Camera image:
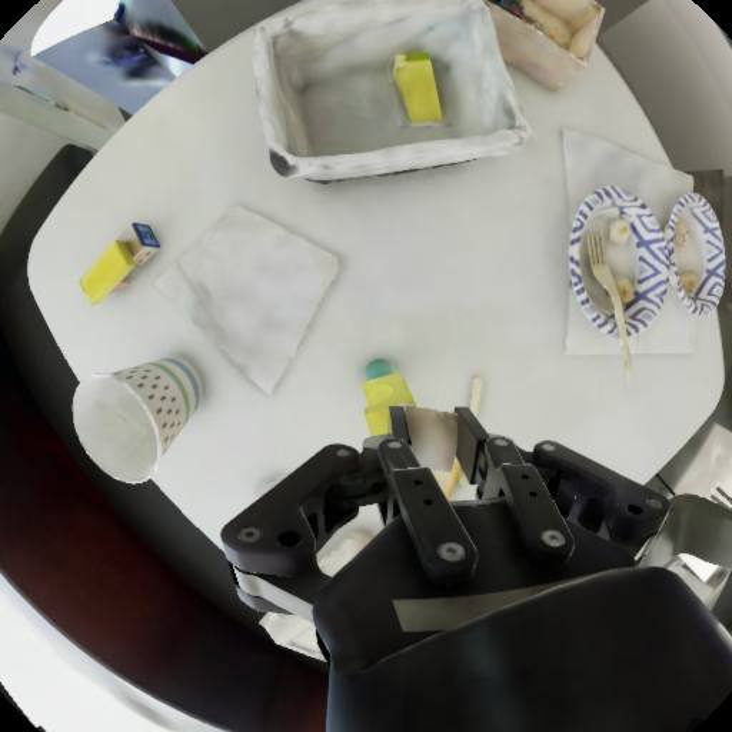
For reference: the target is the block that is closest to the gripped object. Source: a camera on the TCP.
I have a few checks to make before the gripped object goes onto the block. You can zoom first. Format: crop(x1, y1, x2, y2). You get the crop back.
crop(330, 350, 500, 520)
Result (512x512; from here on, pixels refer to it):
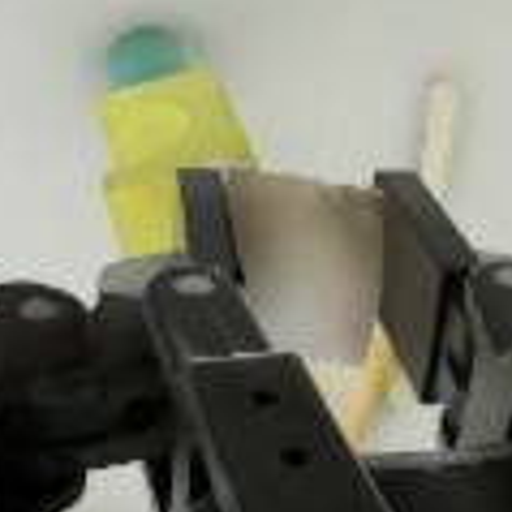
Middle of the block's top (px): (197, 241)
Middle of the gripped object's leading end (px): (268, 247)
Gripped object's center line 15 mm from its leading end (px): (283, 258)
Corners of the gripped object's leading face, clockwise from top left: (207, 157), (356, 185), (326, 334), (177, 309)
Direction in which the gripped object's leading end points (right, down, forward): [-0.02, 0.07, 1.00]
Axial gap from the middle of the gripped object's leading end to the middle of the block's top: 8.1 mm
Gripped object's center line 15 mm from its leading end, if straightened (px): (283, 286)
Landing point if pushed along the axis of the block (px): (260, 229)

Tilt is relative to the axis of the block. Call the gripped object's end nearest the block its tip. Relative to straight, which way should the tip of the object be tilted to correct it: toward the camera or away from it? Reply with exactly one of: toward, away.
toward

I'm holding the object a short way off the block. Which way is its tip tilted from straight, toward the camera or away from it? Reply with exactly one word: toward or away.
away

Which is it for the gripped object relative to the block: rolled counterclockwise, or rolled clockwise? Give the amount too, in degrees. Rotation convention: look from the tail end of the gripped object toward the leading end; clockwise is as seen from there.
27.2° clockwise

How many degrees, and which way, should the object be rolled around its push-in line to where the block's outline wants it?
27.2° counterclockwise.

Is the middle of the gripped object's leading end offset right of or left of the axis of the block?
Right

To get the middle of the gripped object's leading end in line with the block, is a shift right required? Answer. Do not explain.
No

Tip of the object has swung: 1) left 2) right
1

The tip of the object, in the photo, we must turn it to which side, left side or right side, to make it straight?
right

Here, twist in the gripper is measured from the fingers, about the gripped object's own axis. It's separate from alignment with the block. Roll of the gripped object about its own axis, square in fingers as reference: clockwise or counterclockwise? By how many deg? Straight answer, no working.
10.0° clockwise
